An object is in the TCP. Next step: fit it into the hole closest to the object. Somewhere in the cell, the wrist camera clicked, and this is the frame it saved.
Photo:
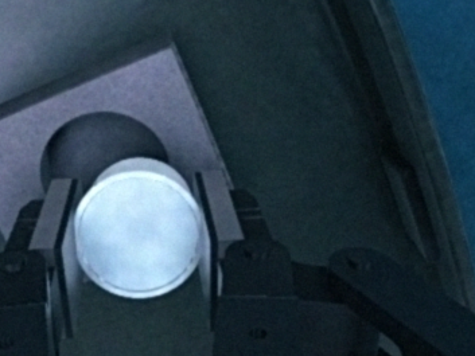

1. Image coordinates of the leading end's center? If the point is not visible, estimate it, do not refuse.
[140, 209]

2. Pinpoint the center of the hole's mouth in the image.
[104, 174]

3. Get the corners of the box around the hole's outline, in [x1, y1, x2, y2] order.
[39, 111, 170, 231]

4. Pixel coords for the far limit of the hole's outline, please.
[101, 231]

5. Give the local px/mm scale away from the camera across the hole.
3.5

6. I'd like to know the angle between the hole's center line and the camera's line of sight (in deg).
24 deg

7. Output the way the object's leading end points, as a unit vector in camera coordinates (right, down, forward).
[0.05, -0.20, 0.98]

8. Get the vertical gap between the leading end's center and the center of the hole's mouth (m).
0.0055 m

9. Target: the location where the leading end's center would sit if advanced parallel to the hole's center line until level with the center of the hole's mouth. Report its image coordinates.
[140, 200]

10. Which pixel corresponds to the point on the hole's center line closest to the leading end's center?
[103, 182]

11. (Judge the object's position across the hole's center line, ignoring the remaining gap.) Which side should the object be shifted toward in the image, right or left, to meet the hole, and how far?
Left, 9.8 mm

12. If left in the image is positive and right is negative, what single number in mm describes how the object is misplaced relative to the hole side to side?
-9.8 mm

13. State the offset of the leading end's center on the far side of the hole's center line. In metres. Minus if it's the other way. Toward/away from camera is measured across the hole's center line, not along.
+0.0069

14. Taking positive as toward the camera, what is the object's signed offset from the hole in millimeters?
-6.9 mm

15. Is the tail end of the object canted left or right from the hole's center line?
Left

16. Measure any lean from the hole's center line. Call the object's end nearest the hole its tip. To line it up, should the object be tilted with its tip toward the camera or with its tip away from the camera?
Tilt it 12° with its tip toward the camera.

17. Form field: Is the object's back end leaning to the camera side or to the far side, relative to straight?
The back end leans 12° to the camera side.
